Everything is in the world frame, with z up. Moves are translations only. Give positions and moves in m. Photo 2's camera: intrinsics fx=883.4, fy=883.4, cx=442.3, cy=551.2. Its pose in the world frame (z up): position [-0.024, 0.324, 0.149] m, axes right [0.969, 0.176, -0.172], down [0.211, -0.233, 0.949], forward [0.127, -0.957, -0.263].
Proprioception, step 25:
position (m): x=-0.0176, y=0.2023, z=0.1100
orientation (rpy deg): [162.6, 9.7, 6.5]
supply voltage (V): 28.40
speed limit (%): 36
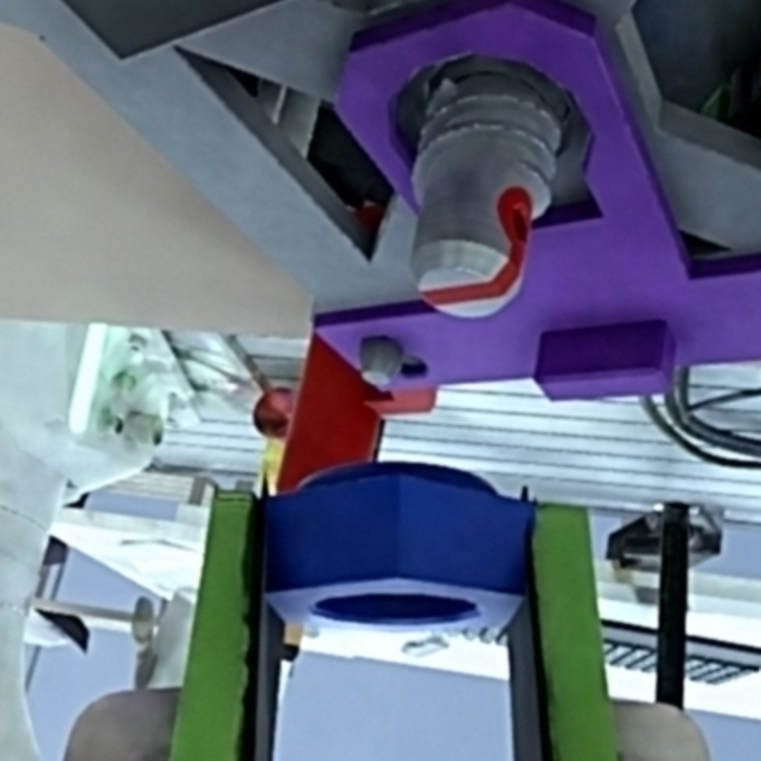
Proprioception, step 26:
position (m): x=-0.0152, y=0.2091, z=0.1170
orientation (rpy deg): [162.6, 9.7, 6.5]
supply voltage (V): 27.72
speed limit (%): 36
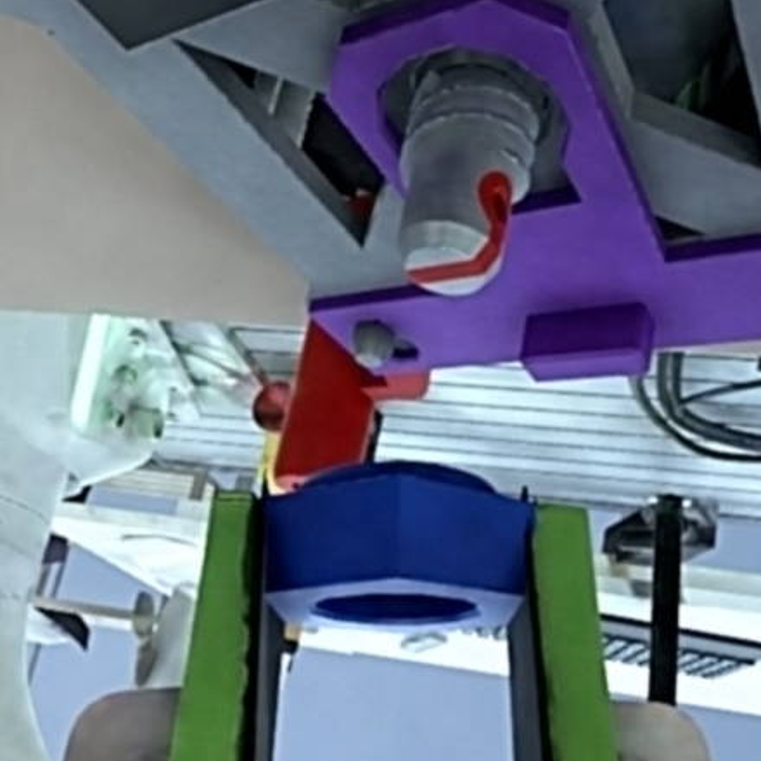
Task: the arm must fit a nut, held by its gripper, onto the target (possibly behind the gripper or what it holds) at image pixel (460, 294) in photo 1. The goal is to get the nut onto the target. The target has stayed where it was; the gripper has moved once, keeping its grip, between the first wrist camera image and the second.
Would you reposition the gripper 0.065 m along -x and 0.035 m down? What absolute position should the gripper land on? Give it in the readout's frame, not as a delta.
x=-0.0802, y=0.2091, z=0.0820

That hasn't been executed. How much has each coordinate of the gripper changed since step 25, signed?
x=0.0024, y=0.0068, z=0.0070

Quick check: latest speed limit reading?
36%
